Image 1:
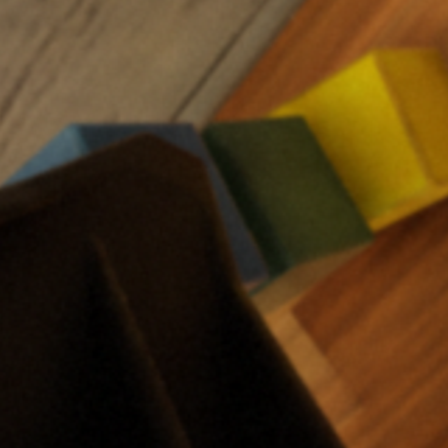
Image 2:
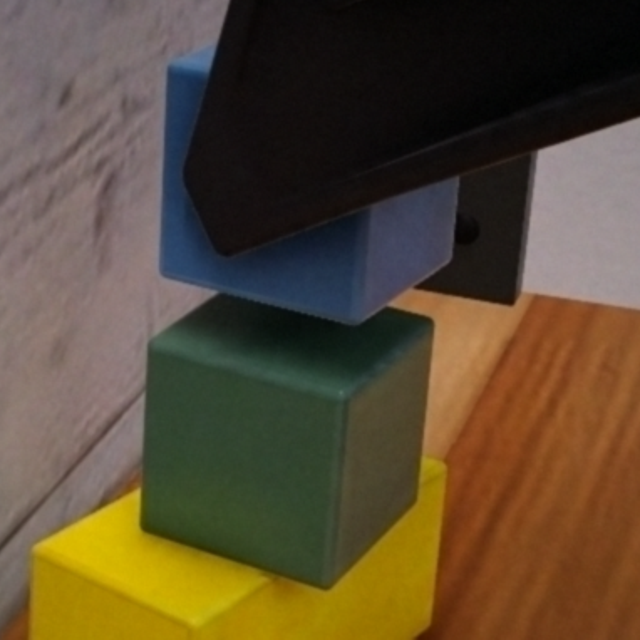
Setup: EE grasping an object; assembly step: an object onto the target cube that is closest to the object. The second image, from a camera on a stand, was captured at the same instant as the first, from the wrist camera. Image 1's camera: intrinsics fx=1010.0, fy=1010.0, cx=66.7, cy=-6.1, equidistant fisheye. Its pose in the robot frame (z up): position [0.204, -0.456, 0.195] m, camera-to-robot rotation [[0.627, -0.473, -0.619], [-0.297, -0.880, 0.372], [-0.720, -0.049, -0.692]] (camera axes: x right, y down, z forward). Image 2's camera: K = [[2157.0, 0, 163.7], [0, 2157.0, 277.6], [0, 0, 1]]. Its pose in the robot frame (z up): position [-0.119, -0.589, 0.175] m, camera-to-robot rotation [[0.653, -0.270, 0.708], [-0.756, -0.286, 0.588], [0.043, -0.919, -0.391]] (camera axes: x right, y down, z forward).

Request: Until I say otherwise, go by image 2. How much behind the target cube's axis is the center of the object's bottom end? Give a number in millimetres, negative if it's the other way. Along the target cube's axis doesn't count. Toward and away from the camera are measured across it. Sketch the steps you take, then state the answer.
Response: Image 2: leading end at (306, 271), target cube at (294, 326)
Image 1: leading end at (174, 238), target cube at (196, 234)
Let g be the gap along the axis, d the offset away from image 2's camera, and s the offset to the right in image 2
s ≈ 1.1 mm
In image 2 it looks 7.4 mm out along the axis: 0.91 g + 0.41 d = 7.4
In image 1 it looks 3.6 mm out along the axis: 0.64 g - 0.53 d - 0.55 s = 3.6
Solving: g = 7.6 mm, d = 1.2 mm
So: 1.2
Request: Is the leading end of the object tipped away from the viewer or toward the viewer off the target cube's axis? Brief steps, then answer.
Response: Leading end at (306, 271)
10 mm back along its center line: (311, 199)
If it were straight, that would be at (312, 200)
The difference has a component of 1.0 px away from the viewer
At about 2.73 px/mm, that's 1.0 / 2.73 = 0.4 mm
Its back end leans asin(0.4 / 10) = 2° that way, so its leading end points toward the viewer
So: toward
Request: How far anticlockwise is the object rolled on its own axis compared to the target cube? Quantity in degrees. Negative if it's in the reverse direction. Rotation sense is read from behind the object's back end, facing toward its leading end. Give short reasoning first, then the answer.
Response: Across its leading end, its midline runs from (210, 248) to (407, 295)
Matched to the target cube, that would run from (209, 248) to (409, 294)
So it's rolled about 2° clockwise
So: -2
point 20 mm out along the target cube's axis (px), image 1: (117, 250)
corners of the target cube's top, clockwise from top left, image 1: (110, 206), (211, 117), (294, 265), (180, 344)
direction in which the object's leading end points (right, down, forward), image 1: [0.71, 0.09, 0.70]
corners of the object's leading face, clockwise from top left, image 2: (154, 279), (262, 219), (453, 263), (357, 330)
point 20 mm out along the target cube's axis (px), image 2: (304, 185)
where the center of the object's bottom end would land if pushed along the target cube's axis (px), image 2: (303, 323)
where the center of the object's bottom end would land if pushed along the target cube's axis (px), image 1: (203, 233)
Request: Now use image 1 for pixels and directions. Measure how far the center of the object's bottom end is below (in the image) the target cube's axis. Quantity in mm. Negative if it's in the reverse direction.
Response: 0.0
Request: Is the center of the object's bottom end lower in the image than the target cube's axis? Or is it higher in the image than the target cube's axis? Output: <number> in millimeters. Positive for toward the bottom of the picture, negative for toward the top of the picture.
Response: 0.0
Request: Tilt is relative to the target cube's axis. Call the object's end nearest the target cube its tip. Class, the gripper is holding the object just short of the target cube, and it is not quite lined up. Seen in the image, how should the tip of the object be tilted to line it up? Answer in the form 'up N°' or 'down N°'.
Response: up 2°
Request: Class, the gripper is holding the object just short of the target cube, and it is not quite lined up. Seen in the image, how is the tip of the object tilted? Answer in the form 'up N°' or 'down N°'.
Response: down 2°
